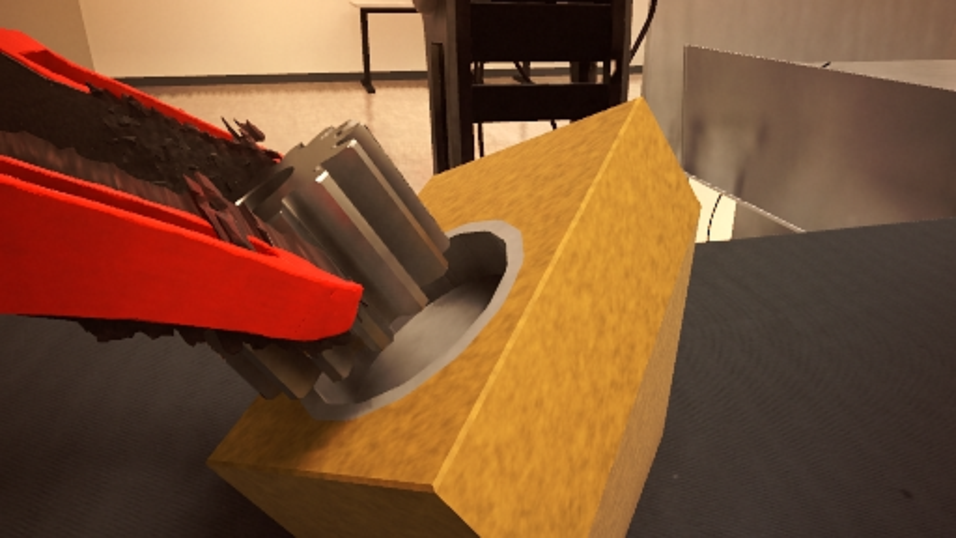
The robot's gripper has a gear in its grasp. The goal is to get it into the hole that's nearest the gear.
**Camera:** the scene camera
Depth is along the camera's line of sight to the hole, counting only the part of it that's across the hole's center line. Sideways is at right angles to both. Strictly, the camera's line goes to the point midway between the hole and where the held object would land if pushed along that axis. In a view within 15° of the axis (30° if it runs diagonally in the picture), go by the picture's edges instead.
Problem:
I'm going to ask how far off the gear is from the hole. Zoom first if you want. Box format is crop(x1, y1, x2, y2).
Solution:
crop(170, 108, 600, 538)
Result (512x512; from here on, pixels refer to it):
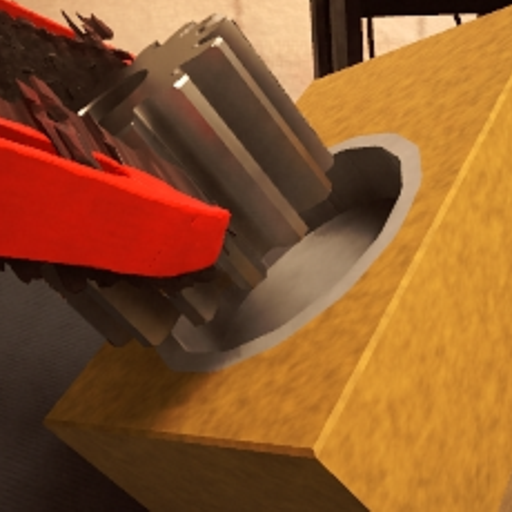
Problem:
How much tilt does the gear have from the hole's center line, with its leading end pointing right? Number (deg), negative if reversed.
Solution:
-1.1
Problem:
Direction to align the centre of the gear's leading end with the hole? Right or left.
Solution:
right
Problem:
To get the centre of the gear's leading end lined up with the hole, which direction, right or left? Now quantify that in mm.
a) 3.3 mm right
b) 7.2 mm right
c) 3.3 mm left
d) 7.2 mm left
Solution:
b
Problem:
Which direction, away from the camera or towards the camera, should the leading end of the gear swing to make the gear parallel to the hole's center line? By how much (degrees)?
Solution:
towards, 1.6°
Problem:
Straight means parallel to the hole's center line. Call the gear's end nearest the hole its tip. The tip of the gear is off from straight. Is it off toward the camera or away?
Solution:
away
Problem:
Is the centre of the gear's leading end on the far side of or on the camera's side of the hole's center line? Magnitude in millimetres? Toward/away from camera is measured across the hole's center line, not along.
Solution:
camera's side, 0.9 mm
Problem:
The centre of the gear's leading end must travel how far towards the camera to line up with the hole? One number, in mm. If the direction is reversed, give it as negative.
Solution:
-0.9
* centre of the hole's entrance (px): (283, 240)
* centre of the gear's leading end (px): (218, 238)
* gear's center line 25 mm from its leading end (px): (104, 109)
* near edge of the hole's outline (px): (332, 288)
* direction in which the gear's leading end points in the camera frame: [0.53, 0.73, 0.44]
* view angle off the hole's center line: 66.4°
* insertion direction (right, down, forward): [0.55, 0.72, 0.42]
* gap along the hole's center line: 7.7 mm
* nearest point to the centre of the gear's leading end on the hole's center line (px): (253, 205)
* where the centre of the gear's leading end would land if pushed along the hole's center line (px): (250, 272)
